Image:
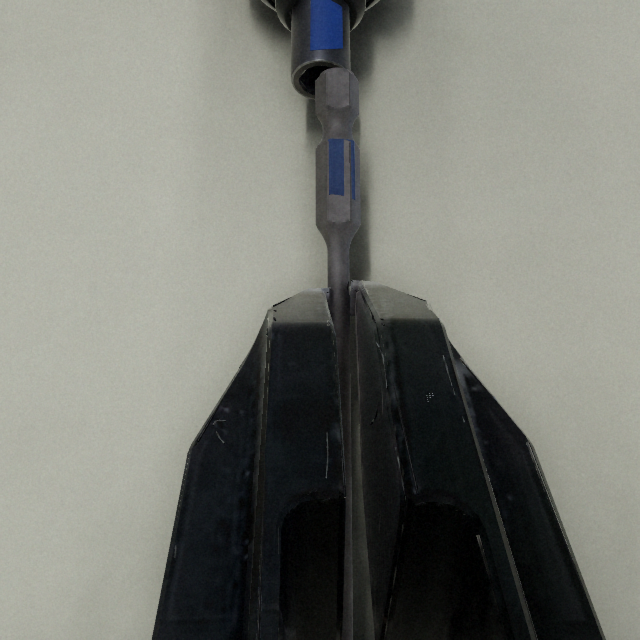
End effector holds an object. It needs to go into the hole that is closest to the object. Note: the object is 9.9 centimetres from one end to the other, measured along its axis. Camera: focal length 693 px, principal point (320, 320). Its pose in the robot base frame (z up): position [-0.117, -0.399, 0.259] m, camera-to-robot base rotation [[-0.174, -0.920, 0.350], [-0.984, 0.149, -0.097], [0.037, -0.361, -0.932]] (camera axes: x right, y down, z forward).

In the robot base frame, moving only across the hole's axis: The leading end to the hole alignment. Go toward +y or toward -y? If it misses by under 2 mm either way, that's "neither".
+y
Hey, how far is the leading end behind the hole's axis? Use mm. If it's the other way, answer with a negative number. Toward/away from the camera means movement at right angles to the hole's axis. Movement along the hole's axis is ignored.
-5.1
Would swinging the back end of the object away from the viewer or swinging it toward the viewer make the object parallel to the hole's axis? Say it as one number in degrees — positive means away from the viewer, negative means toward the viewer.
-12
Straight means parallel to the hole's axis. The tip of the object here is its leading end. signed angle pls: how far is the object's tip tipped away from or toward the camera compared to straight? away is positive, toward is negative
-12°
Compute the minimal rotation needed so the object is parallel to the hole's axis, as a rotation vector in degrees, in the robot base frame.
[2, 12, -1]
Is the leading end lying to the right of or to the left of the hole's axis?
Right
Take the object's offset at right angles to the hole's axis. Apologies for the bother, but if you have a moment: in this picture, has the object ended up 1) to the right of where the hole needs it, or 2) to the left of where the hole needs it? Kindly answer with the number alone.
1
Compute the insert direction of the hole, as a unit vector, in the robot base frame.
[0.98, -0.17, 0.00]
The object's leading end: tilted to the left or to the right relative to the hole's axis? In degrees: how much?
0°
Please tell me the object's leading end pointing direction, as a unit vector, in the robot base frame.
[0.96, -0.16, 0.21]
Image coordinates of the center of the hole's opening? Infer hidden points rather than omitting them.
(320, 81)
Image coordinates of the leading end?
(337, 75)
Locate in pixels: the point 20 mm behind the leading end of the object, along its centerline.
(337, 193)
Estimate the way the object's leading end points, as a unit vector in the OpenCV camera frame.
[0.00, -0.99, 0.16]
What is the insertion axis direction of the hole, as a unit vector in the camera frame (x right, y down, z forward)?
[0.00, -0.93, 0.36]
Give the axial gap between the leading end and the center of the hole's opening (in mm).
3.2
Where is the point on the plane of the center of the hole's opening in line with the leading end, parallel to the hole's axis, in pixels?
(336, 59)
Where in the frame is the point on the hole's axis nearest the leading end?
(320, 96)
